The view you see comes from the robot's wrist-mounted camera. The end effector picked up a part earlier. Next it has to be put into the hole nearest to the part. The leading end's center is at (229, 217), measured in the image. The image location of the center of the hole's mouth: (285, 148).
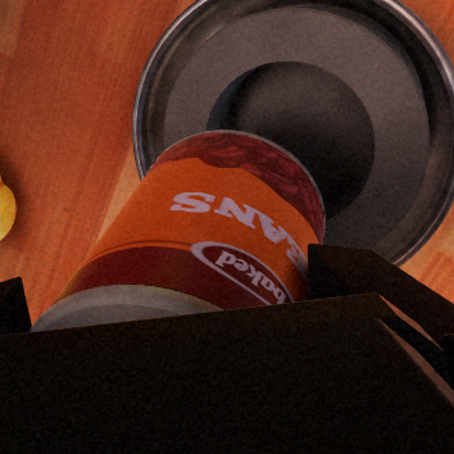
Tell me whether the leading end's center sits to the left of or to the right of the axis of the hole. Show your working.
Leading end at (229, 217), hole at (285, 148)
Gap along the axis ≈ 25.2 mm
Pushed straight in, it lands at (254, 185)
Its miss has a component of 29.0 px left
Scale that way ≈ 3.64 px/mm
Offset = 29.0 / 3.64 = 8.0 mm
Answer: left
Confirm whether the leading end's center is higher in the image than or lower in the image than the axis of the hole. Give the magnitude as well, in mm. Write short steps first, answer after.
Leading end at (229, 217), hole at (285, 148)
Gap along the axis ≈ 25.2 mm
Pushed straight in, it lands at (254, 185)
Its miss has a component of 40.0 px toward the bottom of the picture
Scale that way ≈ 3.52 px/mm
Offset = 40.0 / 3.52 = 11.4 mm
Answer: lower, 11.4 mm
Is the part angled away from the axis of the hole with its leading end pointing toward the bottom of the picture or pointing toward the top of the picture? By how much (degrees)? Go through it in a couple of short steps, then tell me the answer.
Leading end at (229, 217)
30 mm back along its center line: (202, 291)
If it were straight, that would be at (186, 272)
The difference has a component of 17.8 px toward the bottom of the picture
At about 4.64 px/mm, that's 17.8 / 4.64 = 3.8 mm
Its tail end leans asin(3.8 / 30) = 7° that way, so its leading end points toward the top of the picture
Answer: up, 7°
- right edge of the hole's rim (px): (374, 155)
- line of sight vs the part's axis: 31°
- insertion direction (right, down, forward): [0.34, -0.32, 0.88]
